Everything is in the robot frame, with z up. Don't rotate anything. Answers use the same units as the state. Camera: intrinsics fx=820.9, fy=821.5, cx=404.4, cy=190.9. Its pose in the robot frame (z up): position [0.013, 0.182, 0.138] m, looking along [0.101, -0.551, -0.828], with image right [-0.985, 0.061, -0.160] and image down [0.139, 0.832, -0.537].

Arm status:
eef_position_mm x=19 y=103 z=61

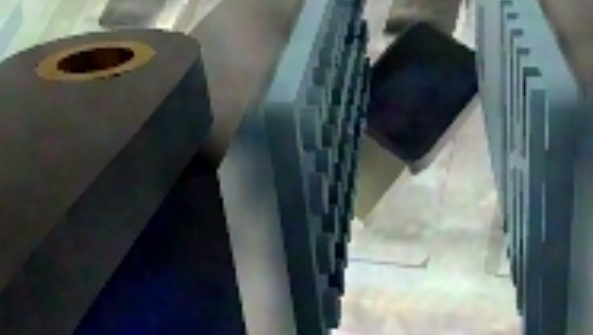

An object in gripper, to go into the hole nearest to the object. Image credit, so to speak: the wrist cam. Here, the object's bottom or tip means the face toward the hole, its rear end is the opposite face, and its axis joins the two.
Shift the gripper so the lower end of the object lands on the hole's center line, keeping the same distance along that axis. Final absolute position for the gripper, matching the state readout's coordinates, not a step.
x=22 y=103 z=61

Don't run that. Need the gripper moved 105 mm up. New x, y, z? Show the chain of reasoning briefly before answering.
Now at x=19 y=103 z=61
Move by x=0 y=0 z=105
x: 19 + 0 = 19
y: 103 + 0 = 103
z: 61 + 105 = 166
Final answer: x=19 y=103 z=166
